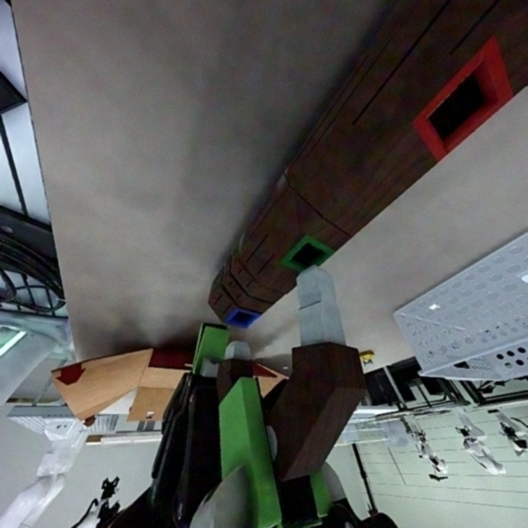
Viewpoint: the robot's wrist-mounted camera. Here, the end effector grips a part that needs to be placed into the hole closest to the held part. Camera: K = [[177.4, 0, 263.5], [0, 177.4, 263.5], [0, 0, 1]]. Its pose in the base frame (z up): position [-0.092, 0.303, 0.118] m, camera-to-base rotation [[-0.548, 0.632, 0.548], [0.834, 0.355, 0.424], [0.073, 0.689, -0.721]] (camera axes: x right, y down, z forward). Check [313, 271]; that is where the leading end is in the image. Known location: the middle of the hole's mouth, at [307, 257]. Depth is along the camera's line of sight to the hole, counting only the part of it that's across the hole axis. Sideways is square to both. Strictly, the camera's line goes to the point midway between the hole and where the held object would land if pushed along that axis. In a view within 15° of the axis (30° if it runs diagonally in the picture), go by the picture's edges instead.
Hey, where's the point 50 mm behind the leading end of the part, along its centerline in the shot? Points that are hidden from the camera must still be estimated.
[330, 402]

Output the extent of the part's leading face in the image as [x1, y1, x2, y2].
[298, 263, 328, 278]

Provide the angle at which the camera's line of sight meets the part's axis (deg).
58 degrees

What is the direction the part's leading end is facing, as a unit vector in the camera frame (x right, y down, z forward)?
[0.05, -0.82, 0.57]

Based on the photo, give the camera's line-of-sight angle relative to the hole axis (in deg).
45 degrees

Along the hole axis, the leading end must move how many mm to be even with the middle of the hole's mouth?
10 mm

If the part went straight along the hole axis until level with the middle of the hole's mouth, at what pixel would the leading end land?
[307, 257]

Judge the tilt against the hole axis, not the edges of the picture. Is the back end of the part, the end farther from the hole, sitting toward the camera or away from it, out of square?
Away from it

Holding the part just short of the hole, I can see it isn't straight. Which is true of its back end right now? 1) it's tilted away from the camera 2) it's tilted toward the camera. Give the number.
1

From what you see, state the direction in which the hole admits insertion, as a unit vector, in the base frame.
[0.00, 0.00, -1.00]

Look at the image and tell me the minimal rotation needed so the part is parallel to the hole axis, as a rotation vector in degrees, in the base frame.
[1, -14, 0]

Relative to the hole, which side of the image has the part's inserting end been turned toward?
Right
